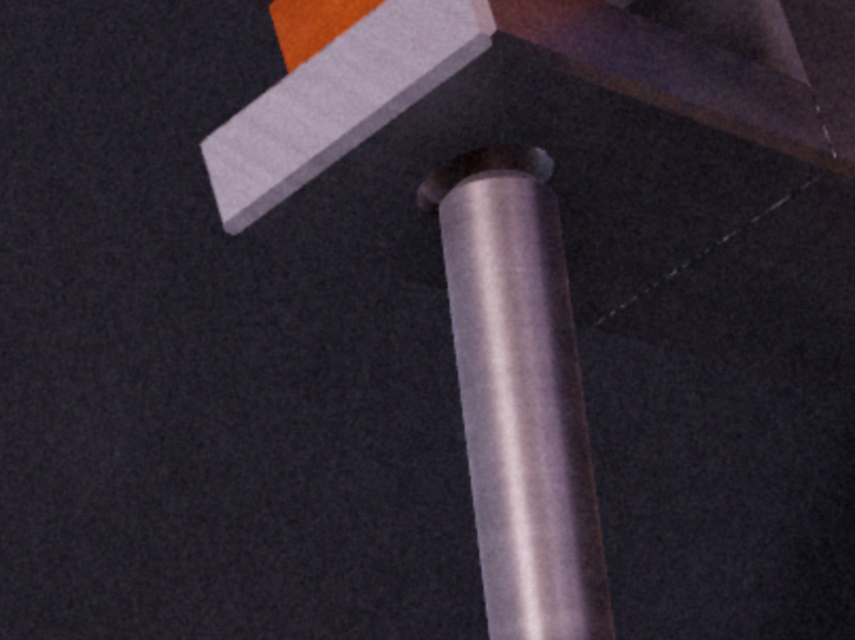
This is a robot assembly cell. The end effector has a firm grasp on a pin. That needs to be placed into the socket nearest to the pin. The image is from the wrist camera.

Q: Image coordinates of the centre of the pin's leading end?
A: (496, 188)
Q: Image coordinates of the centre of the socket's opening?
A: (484, 179)
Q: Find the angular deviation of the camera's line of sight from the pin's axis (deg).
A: 63.9 degrees
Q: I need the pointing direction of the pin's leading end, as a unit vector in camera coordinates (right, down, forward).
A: [-0.14, -0.95, 0.29]
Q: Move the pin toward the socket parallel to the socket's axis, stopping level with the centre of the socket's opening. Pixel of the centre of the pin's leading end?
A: (477, 127)
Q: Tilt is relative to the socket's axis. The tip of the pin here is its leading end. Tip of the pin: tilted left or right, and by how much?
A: Right by 9.3°
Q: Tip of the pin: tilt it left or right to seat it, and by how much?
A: Left by 9.3°
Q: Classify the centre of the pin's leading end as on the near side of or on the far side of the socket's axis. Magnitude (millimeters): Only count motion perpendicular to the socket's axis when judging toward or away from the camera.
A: near side, 6 mm
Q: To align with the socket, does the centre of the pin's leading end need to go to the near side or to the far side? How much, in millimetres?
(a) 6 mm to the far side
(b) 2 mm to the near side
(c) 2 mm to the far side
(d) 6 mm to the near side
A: a
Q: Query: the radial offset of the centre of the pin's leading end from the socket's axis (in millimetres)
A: 6 mm
